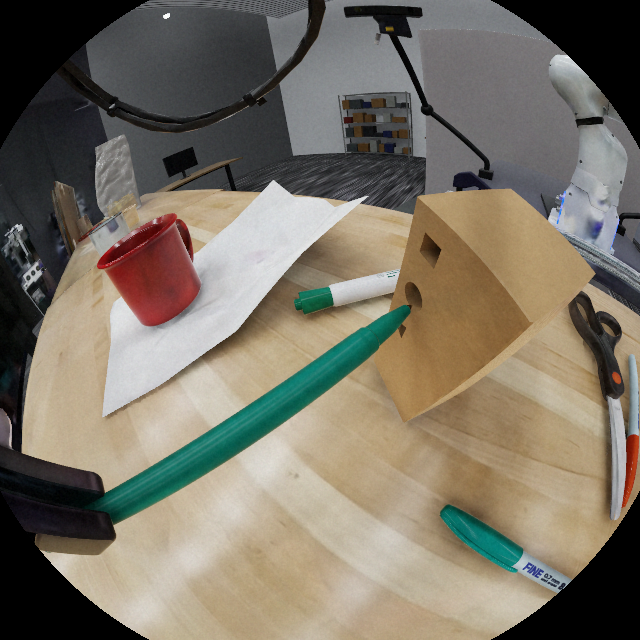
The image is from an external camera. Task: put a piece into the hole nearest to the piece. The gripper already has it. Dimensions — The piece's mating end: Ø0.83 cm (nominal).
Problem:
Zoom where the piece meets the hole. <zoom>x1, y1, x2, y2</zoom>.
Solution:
<zoom>330, 240, 450, 360</zoom>
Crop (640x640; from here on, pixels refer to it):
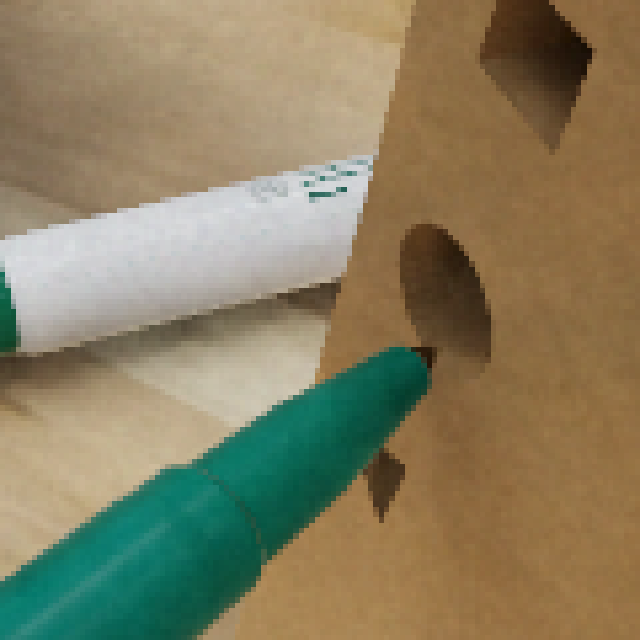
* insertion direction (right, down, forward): [0.94, -0.32, 0.13]
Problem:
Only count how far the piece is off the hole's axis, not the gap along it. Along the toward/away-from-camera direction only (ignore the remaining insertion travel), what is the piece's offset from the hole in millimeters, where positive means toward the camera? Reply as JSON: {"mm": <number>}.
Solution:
{"mm": -2}
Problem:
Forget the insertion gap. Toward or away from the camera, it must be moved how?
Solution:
Toward the camera
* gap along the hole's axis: 0 mm
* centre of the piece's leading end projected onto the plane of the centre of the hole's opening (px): (439, 345)
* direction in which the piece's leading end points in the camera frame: [0.77, -0.49, 0.42]
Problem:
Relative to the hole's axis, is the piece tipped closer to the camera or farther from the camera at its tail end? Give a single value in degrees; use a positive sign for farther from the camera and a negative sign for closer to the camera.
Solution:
-17.3
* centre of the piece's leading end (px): (436, 346)
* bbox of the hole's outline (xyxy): [399, 223, 492, 382]
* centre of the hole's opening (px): (444, 302)
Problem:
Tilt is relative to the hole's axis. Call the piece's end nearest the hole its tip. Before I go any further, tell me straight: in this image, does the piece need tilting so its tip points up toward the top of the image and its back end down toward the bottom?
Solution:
No
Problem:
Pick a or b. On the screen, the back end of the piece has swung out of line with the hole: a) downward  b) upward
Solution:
a
